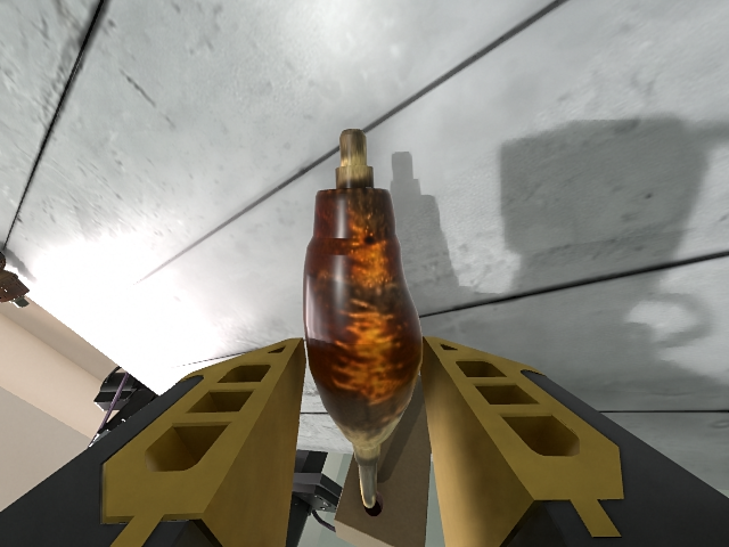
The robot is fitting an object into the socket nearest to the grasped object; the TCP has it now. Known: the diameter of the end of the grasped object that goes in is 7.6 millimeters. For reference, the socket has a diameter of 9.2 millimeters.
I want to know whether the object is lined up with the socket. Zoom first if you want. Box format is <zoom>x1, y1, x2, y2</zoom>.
<zoom>320, 427, 440, 547</zoom>
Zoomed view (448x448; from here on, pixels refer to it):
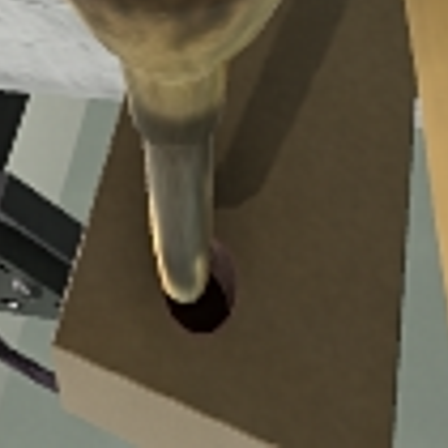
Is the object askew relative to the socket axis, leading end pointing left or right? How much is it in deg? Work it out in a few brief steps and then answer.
Leading end at [185, 278]
30 mm back along its center line: [173, 95]
If it were straight, that would be at [195, 196]
The difference has a component of 20.2 px left
At about 9.17 px/mm, that's 20.2 / 9.17 = 2.2 mm
Its back end leans asin(2.2 / 30) = 4° that way, so its leading end points right
Answer: 4° right
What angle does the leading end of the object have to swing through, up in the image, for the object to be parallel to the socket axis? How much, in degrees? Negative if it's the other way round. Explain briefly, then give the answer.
Leading end at [185, 278]
30 mm back along its center line: [173, 95]
If it were straight, that would be at [195, 196]
The difference has a component of 106.5 px up in the image
At about 11.29 px/mm, that's 106.5 / 11.29 = 9.4 mm
Its back end leans asin(9.4 / 30) = 18° that way, so its leading end points down in the image
Answer: +18
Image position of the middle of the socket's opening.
[199, 282]
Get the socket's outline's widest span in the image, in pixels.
99
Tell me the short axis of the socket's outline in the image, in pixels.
73
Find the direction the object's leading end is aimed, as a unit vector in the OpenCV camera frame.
[0.05, 0.96, 0.28]
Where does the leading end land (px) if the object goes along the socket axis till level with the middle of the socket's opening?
[184, 286]
